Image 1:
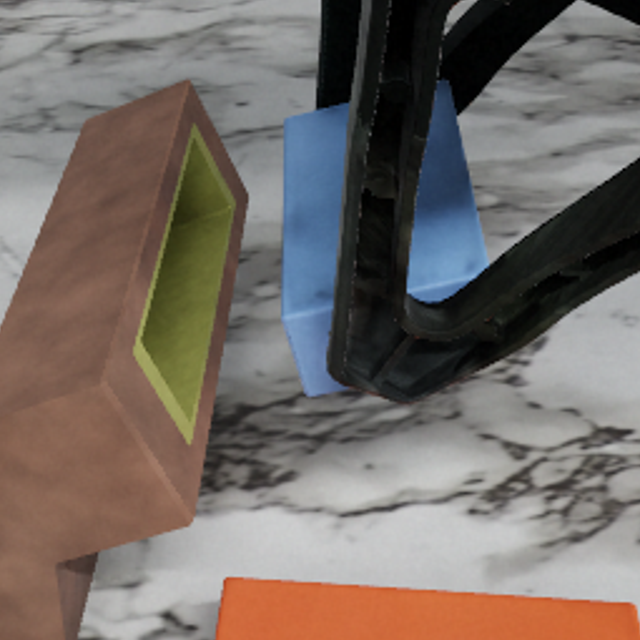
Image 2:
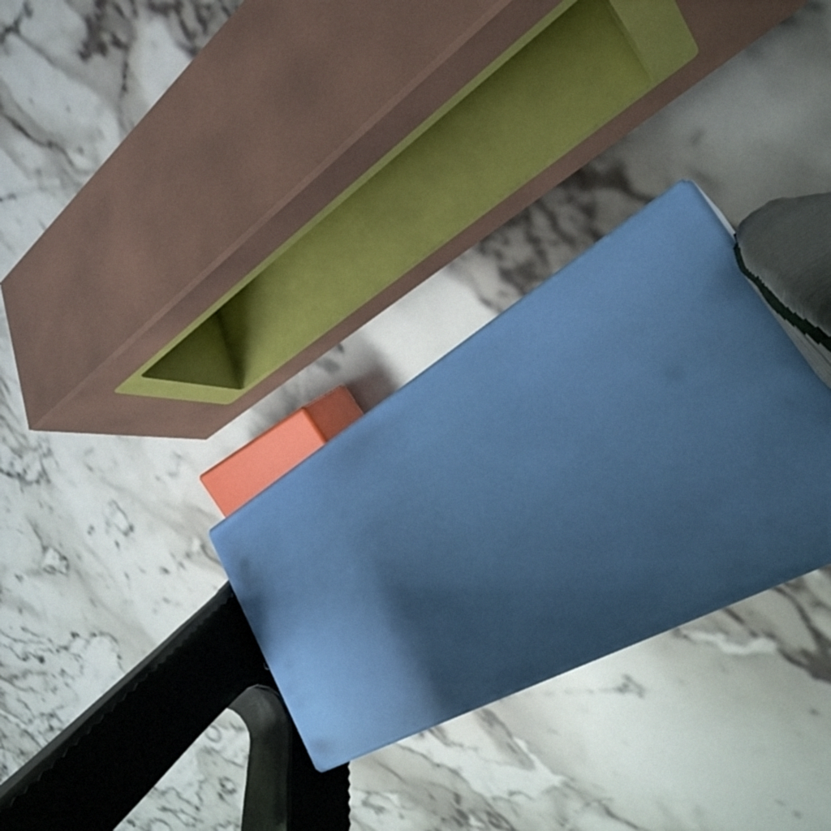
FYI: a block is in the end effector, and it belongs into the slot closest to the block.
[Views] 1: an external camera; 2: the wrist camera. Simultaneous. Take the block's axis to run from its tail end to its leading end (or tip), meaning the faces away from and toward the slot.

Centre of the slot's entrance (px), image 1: (192, 266)
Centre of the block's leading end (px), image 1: (293, 244)
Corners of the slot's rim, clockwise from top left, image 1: (193, 136), (231, 209), (190, 424), (140, 341)
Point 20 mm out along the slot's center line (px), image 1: (307, 225)
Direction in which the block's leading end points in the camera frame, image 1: [-0.96, 0.20, 0.19]
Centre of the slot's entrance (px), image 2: (370, 243)
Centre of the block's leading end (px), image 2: (431, 387)
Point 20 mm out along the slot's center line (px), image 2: (437, 411)
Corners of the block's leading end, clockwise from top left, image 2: (203, 531), (686, 172), (717, 206), (289, 507)
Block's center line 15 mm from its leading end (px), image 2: (505, 520)
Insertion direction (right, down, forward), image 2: [-0.35, -0.89, 0.31]
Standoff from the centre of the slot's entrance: 17 mm
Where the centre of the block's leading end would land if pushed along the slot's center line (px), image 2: (376, 251)
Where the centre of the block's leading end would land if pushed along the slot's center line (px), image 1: (197, 278)

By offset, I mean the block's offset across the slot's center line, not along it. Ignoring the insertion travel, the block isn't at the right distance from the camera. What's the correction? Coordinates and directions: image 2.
Bring it closer to the camera.

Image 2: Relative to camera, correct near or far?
Near

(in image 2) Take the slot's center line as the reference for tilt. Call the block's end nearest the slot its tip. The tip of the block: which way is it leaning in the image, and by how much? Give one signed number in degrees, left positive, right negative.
7°

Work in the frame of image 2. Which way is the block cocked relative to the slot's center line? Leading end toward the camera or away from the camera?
Toward

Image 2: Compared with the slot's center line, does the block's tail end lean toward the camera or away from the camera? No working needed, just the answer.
Away

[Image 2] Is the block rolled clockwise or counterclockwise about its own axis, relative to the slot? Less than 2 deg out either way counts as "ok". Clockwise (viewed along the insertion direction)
ok

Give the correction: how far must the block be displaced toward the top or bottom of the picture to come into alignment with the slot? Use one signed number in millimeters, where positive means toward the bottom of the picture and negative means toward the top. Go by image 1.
-2 mm

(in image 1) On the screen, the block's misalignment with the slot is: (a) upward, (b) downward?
(b) downward
